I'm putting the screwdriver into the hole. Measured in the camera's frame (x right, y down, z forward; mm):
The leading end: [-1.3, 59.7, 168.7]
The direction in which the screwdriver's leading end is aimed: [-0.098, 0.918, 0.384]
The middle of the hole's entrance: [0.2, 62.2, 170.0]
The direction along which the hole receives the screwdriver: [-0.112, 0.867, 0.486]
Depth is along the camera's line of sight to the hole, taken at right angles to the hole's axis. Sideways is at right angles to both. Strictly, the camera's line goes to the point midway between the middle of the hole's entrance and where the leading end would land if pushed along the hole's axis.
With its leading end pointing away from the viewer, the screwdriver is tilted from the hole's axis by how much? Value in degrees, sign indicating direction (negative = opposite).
-6

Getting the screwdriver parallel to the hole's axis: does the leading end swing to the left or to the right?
Left

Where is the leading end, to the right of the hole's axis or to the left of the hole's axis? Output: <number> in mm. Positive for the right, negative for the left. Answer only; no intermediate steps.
-1.8
